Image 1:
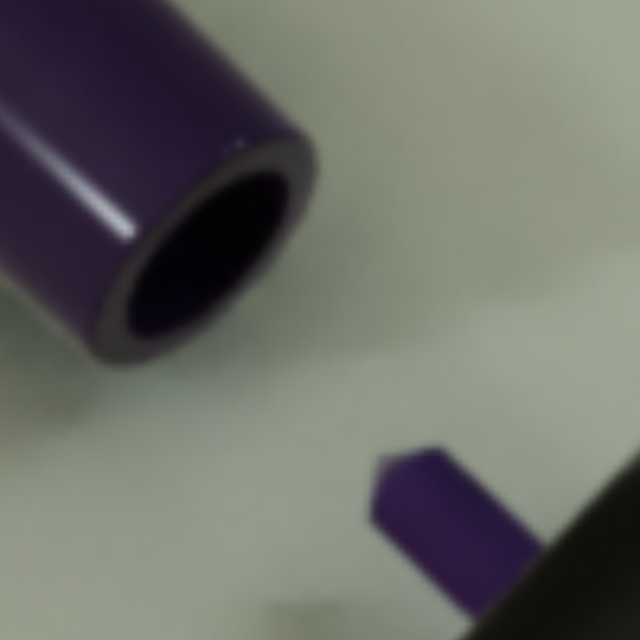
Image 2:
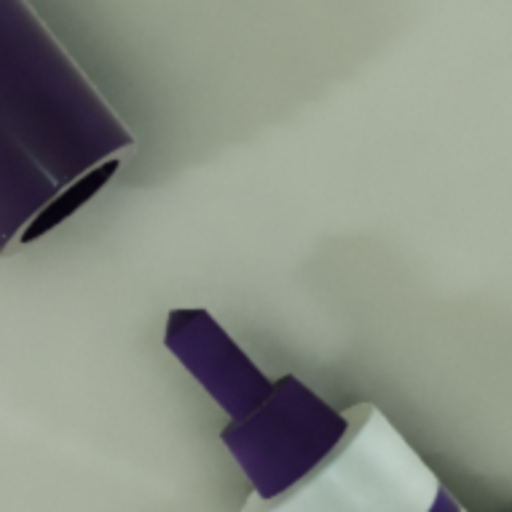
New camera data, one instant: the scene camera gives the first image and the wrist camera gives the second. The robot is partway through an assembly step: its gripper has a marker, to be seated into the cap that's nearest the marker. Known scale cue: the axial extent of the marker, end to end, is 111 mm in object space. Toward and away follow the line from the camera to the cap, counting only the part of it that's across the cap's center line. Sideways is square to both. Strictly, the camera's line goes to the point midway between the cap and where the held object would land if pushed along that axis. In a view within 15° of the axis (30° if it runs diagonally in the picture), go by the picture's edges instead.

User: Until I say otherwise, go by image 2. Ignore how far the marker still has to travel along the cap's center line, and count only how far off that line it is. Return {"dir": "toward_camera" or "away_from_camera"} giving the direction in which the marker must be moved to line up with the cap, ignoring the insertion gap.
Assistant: {"dir": "toward_camera"}
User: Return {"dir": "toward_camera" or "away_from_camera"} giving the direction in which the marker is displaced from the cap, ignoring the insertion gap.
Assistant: {"dir": "away_from_camera"}
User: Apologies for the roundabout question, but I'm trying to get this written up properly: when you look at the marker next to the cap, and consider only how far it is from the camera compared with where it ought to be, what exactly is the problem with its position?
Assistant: It's too far from the camera
